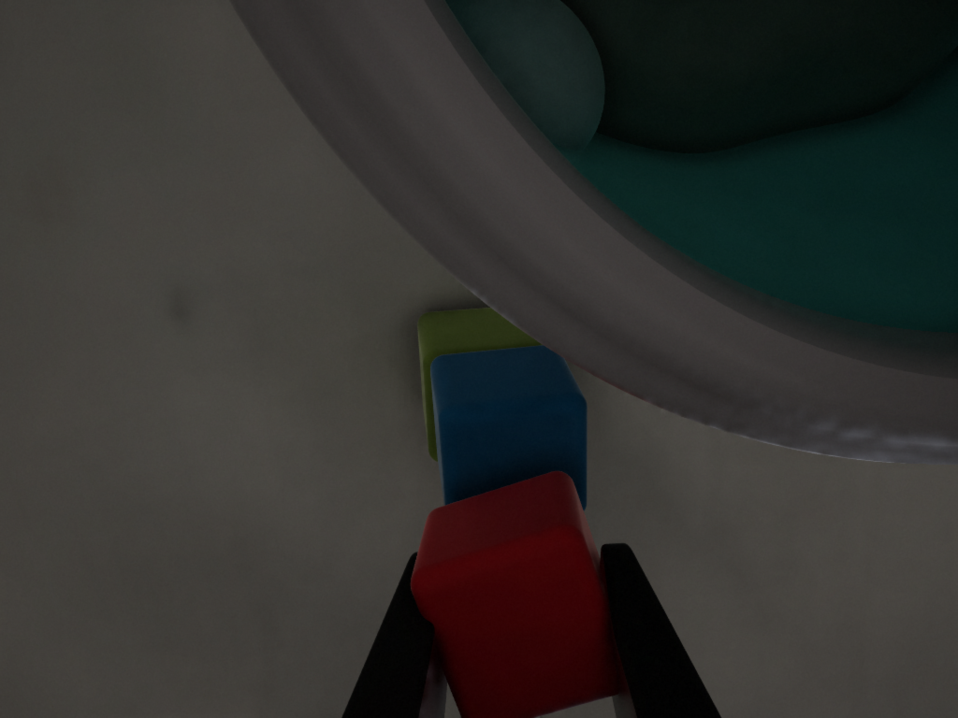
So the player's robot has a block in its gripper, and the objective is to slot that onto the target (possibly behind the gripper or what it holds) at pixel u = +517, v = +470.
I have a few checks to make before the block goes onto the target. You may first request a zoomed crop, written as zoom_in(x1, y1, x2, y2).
zoom_in(260, 198, 780, 718)
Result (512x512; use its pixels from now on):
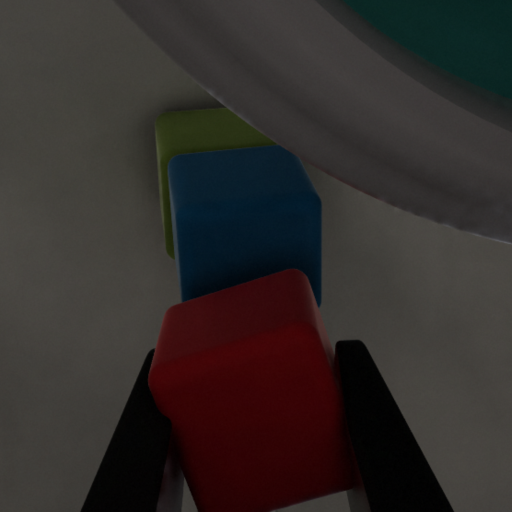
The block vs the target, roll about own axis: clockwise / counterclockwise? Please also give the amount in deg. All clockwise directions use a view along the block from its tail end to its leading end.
Counterclockwise, 16°
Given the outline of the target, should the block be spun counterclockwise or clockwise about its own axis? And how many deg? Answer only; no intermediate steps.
Clockwise, 16°
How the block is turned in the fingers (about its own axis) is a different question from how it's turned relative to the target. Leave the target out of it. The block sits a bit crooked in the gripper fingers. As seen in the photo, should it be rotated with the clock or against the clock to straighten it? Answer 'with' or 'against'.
with
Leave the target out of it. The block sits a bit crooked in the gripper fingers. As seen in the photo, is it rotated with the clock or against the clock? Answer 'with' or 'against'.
against
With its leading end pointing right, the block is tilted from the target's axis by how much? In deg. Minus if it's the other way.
6
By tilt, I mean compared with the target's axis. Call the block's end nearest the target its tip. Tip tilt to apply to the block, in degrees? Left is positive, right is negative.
+6°
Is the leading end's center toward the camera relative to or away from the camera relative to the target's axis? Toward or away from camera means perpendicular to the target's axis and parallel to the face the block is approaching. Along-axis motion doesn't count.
Away
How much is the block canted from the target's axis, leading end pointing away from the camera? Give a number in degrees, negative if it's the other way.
14
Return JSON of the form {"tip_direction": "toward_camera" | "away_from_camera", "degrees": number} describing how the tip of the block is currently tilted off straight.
{"tip_direction": "away_from_camera", "degrees": 14}
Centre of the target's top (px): (253, 268)
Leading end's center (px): (256, 352)
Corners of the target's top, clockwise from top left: (179, 214), (322, 201), (321, 317), (187, 331)
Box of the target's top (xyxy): [179, 201, 322, 331]
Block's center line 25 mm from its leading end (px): (257, 431)
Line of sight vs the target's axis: 33°
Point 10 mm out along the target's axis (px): (262, 299)
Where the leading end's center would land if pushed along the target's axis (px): (243, 305)
